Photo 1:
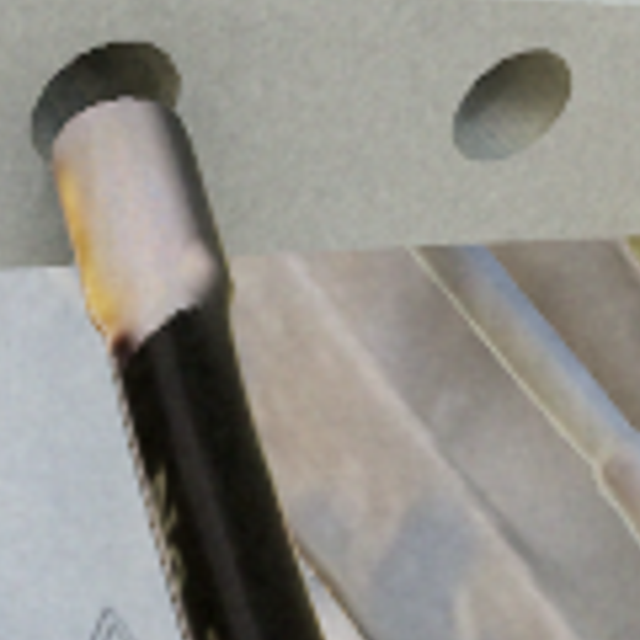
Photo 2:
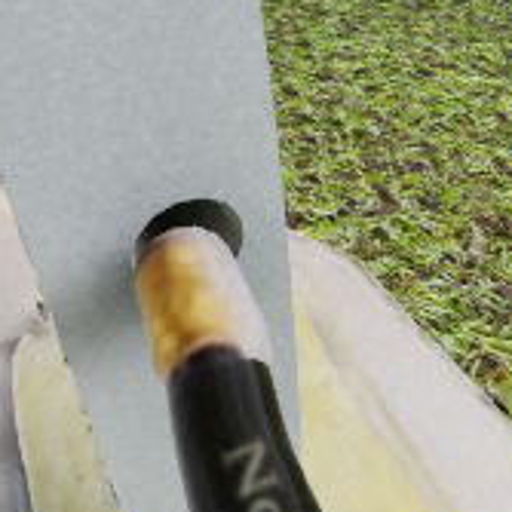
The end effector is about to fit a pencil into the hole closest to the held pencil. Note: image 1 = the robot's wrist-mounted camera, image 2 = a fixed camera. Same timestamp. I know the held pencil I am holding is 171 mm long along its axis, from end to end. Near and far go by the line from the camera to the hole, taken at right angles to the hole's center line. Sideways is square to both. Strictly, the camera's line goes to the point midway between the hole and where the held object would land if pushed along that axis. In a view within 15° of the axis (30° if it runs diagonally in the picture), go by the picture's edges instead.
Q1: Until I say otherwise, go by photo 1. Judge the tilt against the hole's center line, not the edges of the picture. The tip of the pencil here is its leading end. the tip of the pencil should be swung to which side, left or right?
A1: left
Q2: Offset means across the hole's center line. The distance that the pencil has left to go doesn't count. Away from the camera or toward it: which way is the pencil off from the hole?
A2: away
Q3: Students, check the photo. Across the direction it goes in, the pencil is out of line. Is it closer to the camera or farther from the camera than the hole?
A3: Farther
